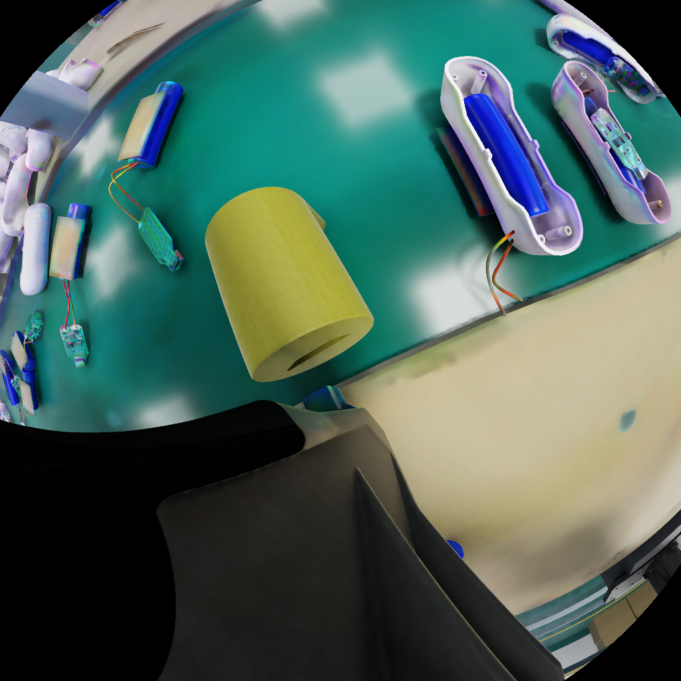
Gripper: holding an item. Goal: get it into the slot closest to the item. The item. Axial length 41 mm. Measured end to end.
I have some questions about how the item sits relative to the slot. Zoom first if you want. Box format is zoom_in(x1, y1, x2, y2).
zoom_in(200, 290, 360, 450)
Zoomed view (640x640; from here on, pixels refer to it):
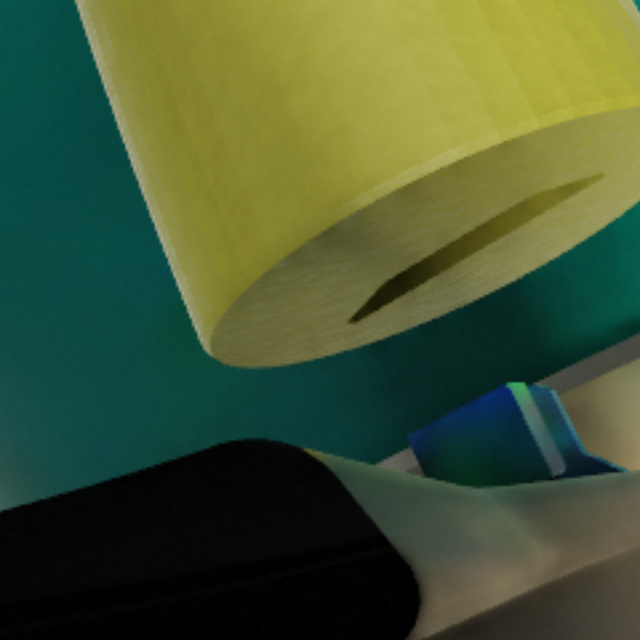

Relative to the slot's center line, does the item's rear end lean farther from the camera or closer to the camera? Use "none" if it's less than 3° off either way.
none

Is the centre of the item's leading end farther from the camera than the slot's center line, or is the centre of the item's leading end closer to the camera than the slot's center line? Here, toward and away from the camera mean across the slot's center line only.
Farther

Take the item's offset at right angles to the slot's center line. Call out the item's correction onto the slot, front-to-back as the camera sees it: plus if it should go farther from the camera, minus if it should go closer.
-6.6 mm

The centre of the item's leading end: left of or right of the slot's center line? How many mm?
Left, 4.4 mm
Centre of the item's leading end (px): (466, 407)
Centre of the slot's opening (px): (459, 250)
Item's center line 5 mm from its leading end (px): (497, 469)
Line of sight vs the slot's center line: 76°
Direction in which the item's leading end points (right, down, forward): [-0.44, -0.87, 0.22]
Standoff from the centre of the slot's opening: 9.3 mm
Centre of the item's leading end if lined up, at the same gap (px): (518, 370)
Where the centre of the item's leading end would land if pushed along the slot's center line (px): (413, 295)
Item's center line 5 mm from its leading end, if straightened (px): (497, 469)
